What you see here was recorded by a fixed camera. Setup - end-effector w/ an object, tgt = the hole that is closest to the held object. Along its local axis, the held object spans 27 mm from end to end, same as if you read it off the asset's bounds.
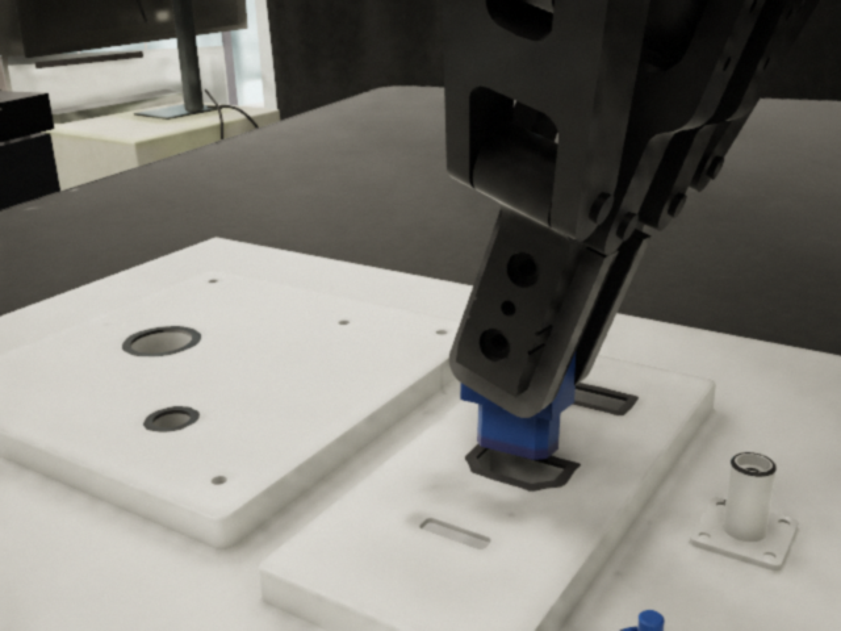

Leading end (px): [515, 446]
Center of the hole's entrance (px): [516, 465]
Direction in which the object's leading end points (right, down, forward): [0.00, 0.96, 0.27]
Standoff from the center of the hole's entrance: 2.7 mm
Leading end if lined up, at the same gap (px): [516, 454]
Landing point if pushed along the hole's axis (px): [515, 457]

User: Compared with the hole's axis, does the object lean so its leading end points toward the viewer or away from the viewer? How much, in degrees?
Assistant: Toward, 7 degrees

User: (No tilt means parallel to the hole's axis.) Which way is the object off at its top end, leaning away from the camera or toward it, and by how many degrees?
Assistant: Away from the camera, 7°

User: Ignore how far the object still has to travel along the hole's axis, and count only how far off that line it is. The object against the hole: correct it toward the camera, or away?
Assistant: toward the camera

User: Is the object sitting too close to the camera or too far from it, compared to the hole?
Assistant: Too far
